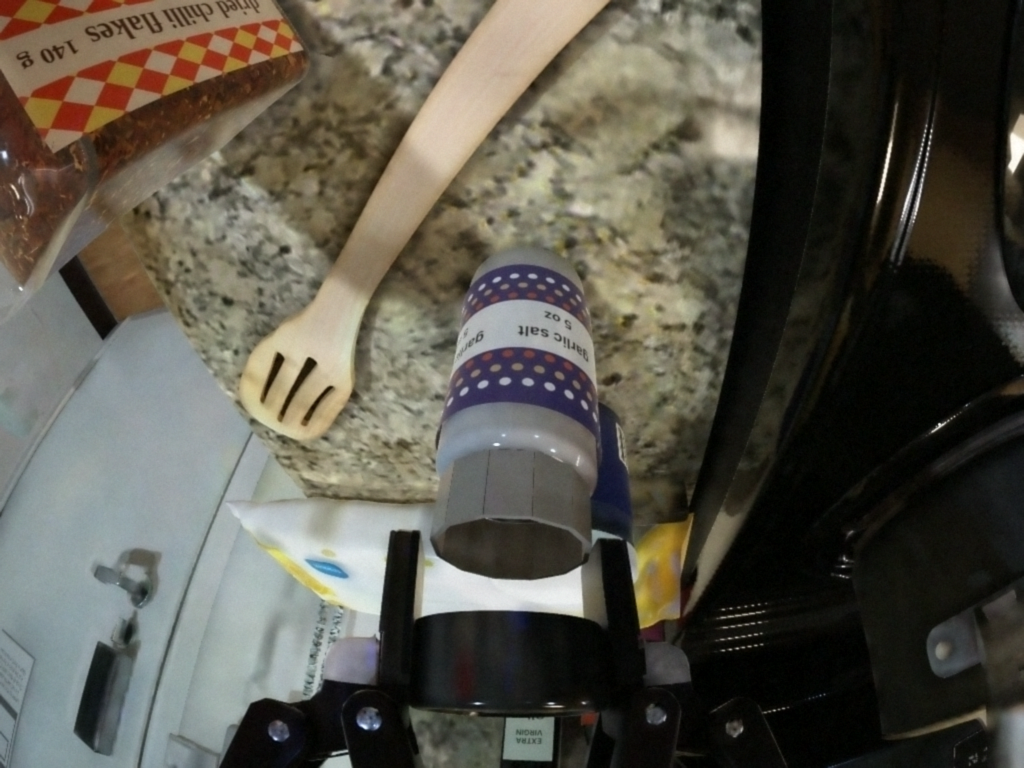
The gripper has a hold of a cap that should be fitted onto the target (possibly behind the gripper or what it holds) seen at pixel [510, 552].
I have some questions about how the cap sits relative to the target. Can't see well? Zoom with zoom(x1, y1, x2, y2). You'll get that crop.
zoom(310, 408, 670, 768)
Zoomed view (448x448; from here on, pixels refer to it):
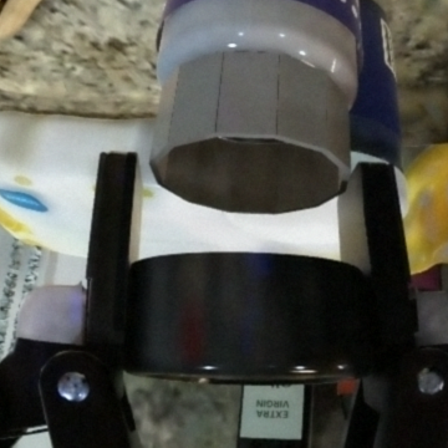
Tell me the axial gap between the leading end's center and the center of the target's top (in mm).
17.7 mm
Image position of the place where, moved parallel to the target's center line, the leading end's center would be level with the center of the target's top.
(249, 193)
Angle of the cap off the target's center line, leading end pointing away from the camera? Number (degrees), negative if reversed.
-1
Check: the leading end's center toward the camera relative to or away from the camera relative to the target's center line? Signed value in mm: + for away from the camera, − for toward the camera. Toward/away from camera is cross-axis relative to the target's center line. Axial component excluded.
6.9
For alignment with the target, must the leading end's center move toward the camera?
Yes
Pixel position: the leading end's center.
(243, 275)
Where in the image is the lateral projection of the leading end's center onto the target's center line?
(243, 266)
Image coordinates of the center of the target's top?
(249, 180)
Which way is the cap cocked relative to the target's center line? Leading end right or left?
Left
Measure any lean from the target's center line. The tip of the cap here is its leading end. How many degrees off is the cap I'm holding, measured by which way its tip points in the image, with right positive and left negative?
-5°
